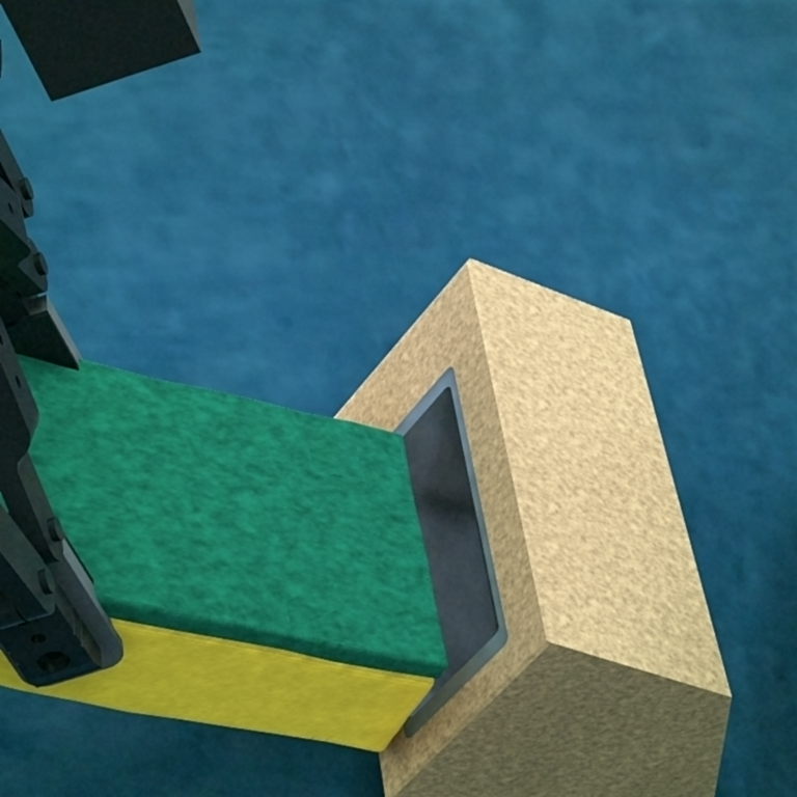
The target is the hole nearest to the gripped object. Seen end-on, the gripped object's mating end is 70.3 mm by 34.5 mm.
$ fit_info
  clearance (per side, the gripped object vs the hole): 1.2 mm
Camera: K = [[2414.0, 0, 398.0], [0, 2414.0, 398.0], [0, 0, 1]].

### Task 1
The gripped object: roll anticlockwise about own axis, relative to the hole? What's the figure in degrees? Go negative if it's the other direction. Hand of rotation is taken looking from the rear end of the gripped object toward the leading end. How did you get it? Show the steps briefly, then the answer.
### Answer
Across its leading end, its midline runs from (376, 479) to (419, 713)
Matched to the hole, that would run from (377, 476) to (417, 715)
So it's rolled about 1° anticlockwise
Answer: 1
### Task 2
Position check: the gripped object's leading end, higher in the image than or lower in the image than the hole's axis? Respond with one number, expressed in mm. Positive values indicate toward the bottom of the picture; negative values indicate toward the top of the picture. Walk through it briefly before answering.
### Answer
Leading end at (396, 591), hole at (428, 549)
Gap along the axis ≈ 2.7 mm
Pushed straight in, it lands at (406, 594)
Its miss has a component of 48.9 px toward the bottom of the picture
Scale that way ≈ 4.42 px/mm
Offset = 48.9 / 4.42 = 11.1 mm
Answer: 11.1
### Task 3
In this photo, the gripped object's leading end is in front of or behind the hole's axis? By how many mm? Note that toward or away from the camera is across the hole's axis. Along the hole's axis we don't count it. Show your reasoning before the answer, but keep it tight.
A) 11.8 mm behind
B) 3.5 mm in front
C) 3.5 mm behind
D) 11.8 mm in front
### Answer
Leading end at (396, 591), hole at (428, 549)
Gap along the axis ≈ 2.7 mm
Pushed straight in, it lands at (406, 594)
Its miss has a component of 7.6 px away from the viewer
Scale that way ≈ 2.2 px/mm
Offset = 7.6 / 2.2 = 3.5 mm
Answer: C
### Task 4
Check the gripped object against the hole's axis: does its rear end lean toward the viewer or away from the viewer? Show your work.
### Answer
Leading end at (396, 591)
50 mm back along its center line: (193, 549)
If it were straight, that would be at (205, 533)
The difference has a component of 7.5 px away from the viewer
At about 1.93 px/mm, that's 7.5 / 1.93 = 3.9 mm
Its rear end leans asin(3.9 / 50) = 4° that way, so its leading end points toward the viewer
Answer: away
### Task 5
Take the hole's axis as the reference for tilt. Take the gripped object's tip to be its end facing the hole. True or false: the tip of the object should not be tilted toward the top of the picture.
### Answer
True
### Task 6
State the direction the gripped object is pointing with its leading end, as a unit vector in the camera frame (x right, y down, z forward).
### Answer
[0.89, 0.21, 0.41]
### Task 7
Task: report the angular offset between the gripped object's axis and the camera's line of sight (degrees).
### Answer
65 degrees
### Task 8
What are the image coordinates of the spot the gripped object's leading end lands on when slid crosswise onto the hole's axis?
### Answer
(418, 546)
